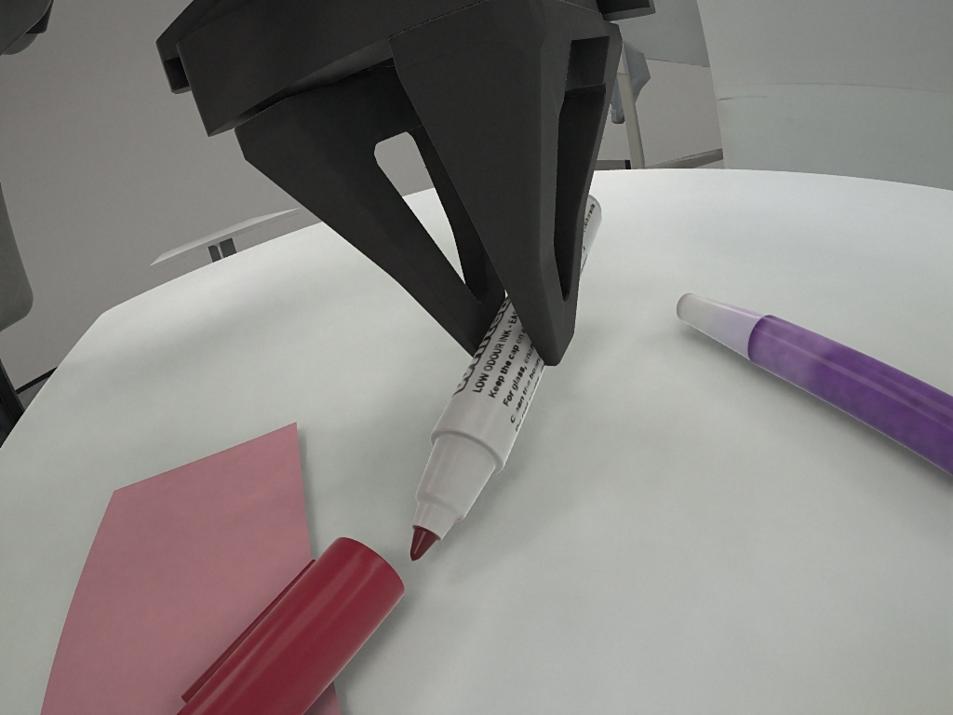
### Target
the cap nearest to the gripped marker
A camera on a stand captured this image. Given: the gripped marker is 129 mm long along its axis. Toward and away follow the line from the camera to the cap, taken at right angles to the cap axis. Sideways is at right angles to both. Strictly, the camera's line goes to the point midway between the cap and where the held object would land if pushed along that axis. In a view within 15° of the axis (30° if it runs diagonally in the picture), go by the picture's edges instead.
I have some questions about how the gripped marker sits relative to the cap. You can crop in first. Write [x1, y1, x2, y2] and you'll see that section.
[250, 425, 540, 715]
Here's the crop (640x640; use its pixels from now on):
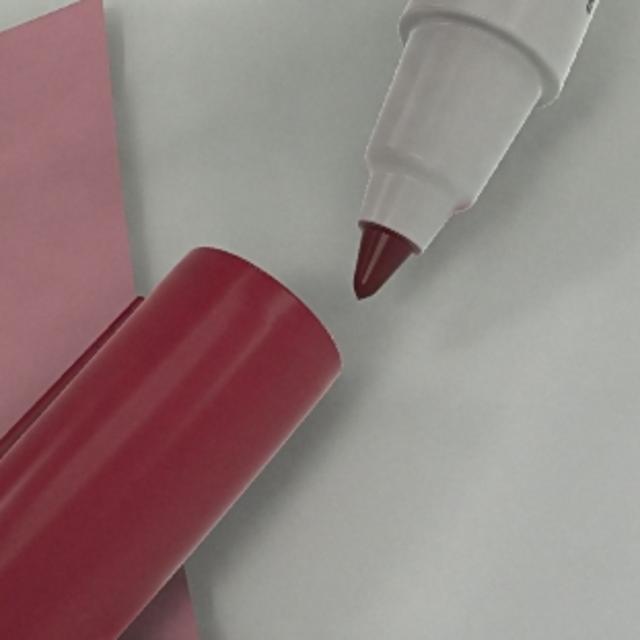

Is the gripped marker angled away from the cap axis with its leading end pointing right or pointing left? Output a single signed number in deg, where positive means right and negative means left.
11

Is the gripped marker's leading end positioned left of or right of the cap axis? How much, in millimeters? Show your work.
Leading end at (357,300), cap at (262,314)
Gap along the axis ≈ 6.1 mm
Pushed straight in, it lands at (316,353)
Its miss has a component of 66.3 px right
Scale that way ≈ 12.5 px/mm
Offset = 66.3 / 12.5 = 5.3 mm
Final answer: Right, 5.3 mm

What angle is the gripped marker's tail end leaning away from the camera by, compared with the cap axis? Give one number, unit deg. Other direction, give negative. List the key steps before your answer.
Leading end at (357,300)
30 mm back along its center line: (496,20)
If it were straight, that would be at (522,82)
The difference has a component of 44.3 px closer to the camera
At about 6.7 px/mm, that's 44.3 / 6.7 = 6.6 mm
Its tail end leans asin(6.6 / 30) = 13° that way, so its leading end points farther from the camera
Final answer: -13
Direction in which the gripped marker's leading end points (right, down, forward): [-0.38, 0.70, -0.60]
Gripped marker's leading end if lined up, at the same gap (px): (305,263)
